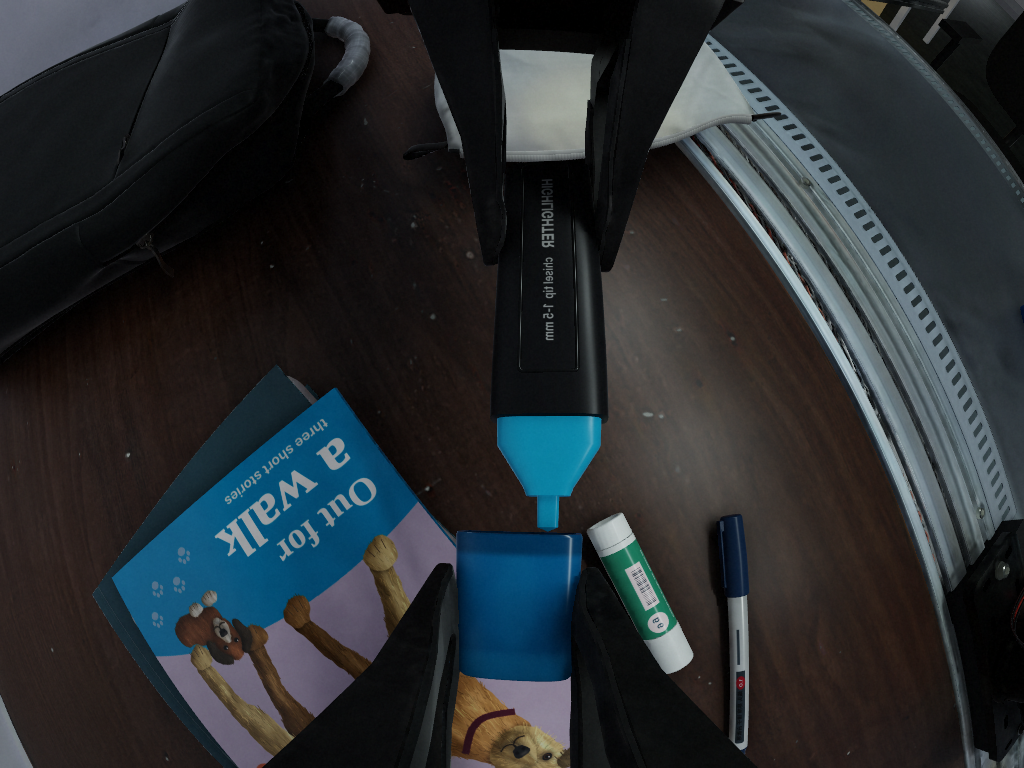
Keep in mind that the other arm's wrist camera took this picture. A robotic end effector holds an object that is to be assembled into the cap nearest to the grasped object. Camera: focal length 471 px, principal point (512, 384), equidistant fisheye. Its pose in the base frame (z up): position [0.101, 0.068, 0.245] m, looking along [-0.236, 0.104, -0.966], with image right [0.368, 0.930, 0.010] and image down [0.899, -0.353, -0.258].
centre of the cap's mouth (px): (519, 533)
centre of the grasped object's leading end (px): (547, 531)
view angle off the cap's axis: 87.8°
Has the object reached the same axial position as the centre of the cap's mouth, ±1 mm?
yes
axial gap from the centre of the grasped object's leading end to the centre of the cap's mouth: 0.3 mm
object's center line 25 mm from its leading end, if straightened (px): (549, 421)
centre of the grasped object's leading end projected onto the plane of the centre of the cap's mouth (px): (547, 533)
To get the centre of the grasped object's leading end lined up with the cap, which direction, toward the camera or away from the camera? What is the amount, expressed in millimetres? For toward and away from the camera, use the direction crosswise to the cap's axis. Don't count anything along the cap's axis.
Can't tell exactly from this view: probably between 19.0 mm toward and 0.0 mm. I'd look again from closer, or from another side.
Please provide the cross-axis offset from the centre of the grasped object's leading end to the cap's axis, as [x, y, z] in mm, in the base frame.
[-2.5, -5.7, 2.0]
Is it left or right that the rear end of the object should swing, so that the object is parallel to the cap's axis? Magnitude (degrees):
0.0°
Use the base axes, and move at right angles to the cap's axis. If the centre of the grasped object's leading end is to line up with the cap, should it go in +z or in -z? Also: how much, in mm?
Can't tell exactly from this view: probably between 12.0 mm -z and 8.0 mm +z. I'd look again from closer, or from another side.
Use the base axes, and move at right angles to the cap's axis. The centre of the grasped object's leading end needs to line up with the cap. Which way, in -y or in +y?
-y
